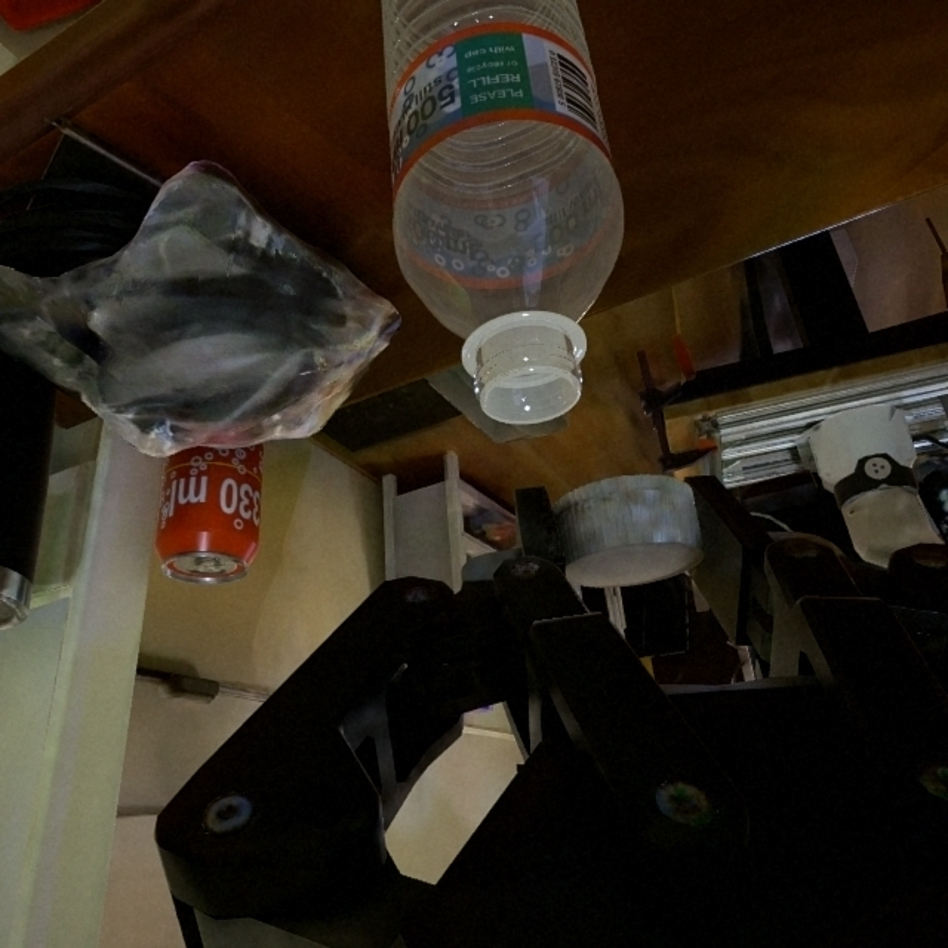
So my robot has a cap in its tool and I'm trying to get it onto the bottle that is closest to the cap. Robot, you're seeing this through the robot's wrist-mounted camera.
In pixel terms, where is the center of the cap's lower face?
(620, 503)

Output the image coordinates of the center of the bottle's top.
(530, 399)

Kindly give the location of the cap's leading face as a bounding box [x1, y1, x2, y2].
[551, 473, 692, 529]

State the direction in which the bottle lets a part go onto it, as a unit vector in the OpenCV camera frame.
[-0.08, -0.89, 0.44]

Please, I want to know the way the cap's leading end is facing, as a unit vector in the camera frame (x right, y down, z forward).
[-0.08, -0.90, 0.43]

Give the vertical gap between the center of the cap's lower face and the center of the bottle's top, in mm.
34.0 mm

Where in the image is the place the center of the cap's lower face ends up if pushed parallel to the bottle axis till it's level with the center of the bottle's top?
(596, 372)

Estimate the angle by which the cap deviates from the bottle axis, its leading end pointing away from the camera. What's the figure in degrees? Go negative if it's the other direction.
-0.7

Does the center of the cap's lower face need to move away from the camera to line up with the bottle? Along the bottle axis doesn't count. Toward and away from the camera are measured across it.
Yes

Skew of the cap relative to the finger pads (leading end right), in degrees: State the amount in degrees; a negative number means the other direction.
-1.2

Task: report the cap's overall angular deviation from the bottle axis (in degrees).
0.8 degrees
